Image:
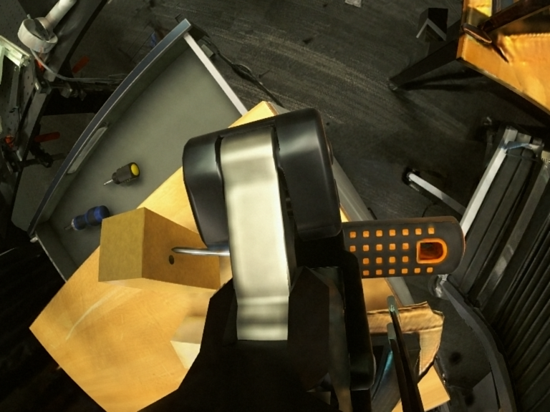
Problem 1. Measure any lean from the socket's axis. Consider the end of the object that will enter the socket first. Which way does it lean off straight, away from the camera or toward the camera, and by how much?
Away from the camera, 7°
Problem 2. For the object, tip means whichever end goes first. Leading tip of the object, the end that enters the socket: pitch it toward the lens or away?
Toward the lens
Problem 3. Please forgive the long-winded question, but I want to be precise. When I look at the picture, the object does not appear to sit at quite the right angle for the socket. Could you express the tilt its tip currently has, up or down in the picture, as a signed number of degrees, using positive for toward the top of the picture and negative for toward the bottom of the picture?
+9°
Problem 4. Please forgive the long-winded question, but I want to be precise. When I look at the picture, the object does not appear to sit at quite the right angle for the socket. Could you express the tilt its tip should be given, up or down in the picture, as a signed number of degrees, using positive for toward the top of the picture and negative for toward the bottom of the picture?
-9°
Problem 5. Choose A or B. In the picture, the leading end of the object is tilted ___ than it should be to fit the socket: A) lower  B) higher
B
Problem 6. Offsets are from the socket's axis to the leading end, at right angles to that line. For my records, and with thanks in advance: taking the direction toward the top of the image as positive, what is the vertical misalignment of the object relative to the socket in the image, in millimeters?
+6.7 mm
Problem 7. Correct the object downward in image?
Yes
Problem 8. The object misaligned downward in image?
No
